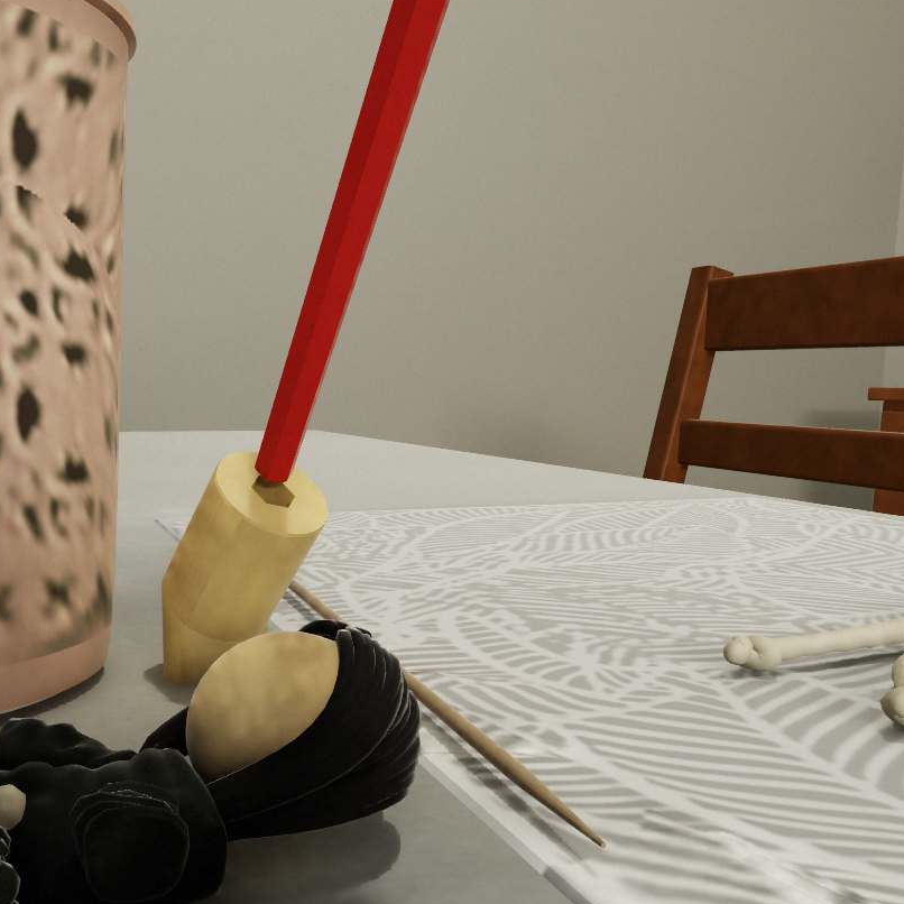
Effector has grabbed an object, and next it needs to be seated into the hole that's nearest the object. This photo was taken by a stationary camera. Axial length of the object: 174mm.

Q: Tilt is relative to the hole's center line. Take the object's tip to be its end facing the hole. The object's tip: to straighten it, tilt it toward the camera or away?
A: Toward, by 7°.

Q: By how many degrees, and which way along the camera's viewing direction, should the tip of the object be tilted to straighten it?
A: 7° toward the camera

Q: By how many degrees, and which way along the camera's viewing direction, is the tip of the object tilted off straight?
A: 7° away from the camera

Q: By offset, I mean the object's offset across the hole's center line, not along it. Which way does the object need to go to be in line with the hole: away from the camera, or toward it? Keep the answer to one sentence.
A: It needs to go toward the camera.

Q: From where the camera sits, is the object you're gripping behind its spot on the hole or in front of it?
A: Behind

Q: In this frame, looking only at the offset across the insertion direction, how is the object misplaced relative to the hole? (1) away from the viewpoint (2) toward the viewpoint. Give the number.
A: 1

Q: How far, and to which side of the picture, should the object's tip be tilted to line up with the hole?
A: 8° to the left

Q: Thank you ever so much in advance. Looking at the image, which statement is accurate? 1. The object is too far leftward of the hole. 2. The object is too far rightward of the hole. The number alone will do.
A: 1
